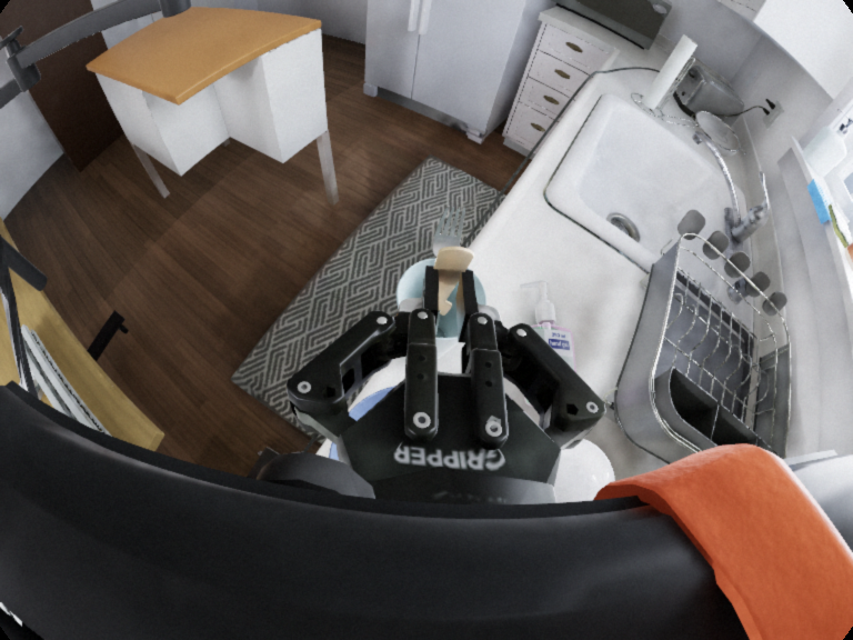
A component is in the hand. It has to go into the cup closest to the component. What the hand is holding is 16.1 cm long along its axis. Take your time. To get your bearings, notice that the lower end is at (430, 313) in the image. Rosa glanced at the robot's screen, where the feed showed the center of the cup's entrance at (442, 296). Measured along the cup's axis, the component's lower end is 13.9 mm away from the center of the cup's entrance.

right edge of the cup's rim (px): (483, 310)
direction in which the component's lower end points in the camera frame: [-0.07, 0.17, 0.98]
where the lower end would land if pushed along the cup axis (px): (428, 319)

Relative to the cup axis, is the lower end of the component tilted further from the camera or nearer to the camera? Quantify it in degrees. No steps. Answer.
13.9 degrees further

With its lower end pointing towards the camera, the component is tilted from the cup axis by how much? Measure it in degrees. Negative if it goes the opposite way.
-13.9

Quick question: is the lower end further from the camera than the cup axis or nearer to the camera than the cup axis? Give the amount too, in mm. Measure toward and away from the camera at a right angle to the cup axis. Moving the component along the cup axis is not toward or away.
28 mm nearer
